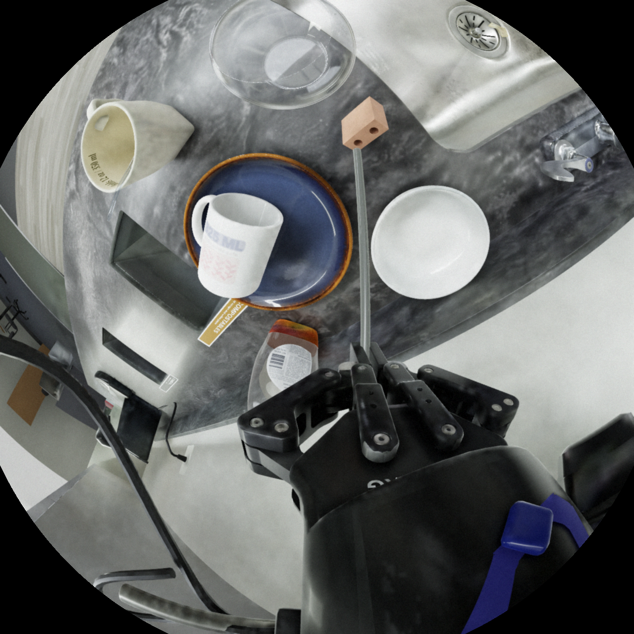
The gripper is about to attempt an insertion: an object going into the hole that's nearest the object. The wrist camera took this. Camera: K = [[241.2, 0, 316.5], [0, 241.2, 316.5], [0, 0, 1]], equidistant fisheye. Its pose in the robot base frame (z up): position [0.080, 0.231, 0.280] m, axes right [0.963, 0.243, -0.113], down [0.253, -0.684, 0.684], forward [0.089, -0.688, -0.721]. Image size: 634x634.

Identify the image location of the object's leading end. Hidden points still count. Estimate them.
(356, 150)
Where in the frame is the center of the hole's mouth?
(358, 142)
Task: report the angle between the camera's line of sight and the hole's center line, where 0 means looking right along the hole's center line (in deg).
42°
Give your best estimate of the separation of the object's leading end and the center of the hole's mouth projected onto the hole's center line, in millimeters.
3.2 mm
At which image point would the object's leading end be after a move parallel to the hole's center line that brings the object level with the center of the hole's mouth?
(356, 147)
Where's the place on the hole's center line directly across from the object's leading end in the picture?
(358, 145)
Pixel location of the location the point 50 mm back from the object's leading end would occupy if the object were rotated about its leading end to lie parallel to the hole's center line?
(360, 195)
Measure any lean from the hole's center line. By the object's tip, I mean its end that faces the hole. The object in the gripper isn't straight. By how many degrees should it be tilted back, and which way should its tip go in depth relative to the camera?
6°, tip away from the camera
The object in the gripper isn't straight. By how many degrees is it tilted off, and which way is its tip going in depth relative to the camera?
6°, tip toward the camera
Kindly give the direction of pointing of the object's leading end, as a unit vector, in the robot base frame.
[-0.25, 0.67, -0.70]
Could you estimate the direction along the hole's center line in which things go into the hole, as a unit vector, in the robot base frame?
[-0.21, 0.60, -0.77]
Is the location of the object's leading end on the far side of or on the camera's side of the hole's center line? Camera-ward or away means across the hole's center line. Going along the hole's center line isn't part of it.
far side
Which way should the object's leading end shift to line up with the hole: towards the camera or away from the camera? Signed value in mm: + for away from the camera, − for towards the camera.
-5.9
